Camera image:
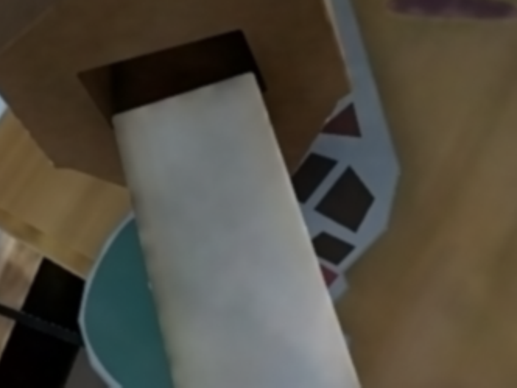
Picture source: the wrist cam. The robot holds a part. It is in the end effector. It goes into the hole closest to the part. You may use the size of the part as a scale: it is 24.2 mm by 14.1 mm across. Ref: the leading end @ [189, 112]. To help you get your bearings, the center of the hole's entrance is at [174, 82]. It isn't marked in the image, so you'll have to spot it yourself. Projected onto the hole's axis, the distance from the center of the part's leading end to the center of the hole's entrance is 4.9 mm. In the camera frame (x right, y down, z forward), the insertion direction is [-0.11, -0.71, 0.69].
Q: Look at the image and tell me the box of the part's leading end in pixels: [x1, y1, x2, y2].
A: [110, 69, 262, 152]

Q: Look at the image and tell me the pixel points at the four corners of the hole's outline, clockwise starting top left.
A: [75, 73], [241, 28], [268, 91], [113, 131]

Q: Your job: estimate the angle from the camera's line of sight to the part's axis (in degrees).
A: 61°

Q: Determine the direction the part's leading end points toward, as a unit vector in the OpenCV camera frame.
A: [-0.26, -0.75, 0.61]

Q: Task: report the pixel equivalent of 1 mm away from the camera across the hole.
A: 3.5

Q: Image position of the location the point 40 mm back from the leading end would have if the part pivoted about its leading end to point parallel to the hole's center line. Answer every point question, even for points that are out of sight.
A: [215, 347]

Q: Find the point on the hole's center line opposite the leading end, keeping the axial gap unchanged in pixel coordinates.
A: [176, 106]

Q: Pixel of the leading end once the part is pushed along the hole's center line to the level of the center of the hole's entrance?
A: [186, 88]

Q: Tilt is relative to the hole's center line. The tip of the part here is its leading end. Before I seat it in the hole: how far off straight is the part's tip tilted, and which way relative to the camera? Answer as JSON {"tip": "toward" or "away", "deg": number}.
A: {"tip": "toward", "deg": 5}

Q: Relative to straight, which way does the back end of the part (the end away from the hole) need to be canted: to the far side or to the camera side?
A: Camera side

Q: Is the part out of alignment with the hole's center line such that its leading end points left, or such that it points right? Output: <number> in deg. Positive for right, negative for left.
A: -8

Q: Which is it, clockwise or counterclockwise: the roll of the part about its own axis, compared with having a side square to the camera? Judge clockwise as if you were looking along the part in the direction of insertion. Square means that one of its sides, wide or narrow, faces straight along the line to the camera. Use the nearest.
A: counterclockwise

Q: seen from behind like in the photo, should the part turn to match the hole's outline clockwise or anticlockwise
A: anticlockwise

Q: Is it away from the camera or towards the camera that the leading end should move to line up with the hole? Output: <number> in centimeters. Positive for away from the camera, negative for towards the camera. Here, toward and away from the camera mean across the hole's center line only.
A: -0.20

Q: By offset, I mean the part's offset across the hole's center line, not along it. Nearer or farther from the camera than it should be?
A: farther
